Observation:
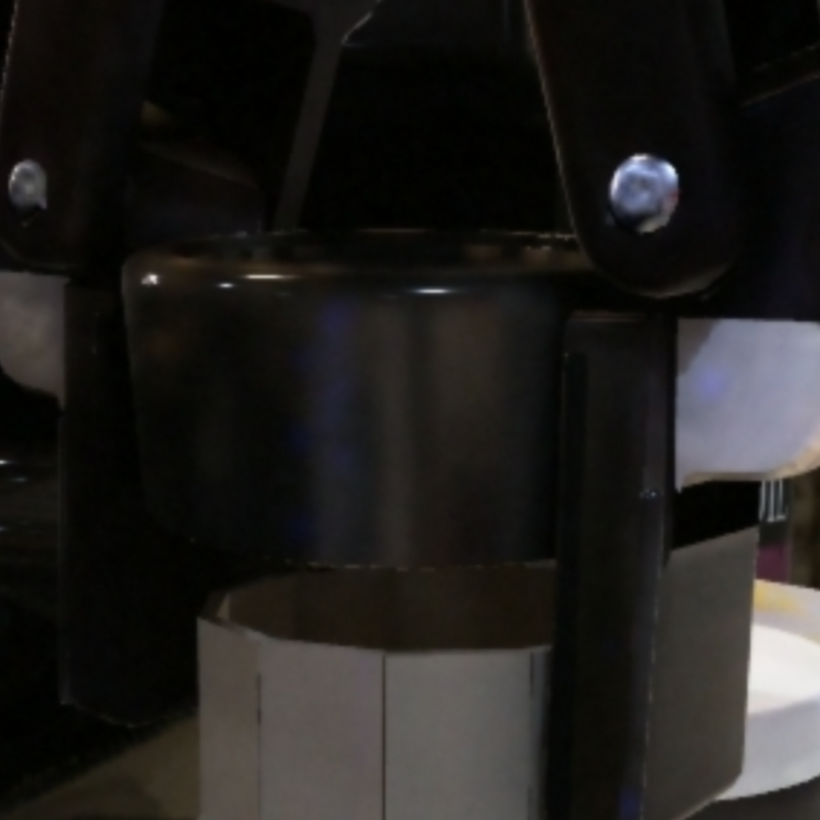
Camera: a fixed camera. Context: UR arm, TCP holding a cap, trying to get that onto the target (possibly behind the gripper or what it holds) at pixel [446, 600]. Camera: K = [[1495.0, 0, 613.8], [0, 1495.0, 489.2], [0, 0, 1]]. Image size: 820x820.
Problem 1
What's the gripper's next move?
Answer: Tilt the cap's top 3° right and 6° to the far side, pivoting on its lower end. Move the cap 1.6 mm right and 2.8 mm to the near side. Then guide it straight on.
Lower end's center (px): (427, 503)
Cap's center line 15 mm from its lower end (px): (419, 322)
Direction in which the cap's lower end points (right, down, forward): [0.02, 0.97, 0.22]
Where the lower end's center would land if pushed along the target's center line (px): (427, 594)
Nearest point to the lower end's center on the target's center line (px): (446, 507)
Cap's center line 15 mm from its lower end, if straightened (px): (427, 321)
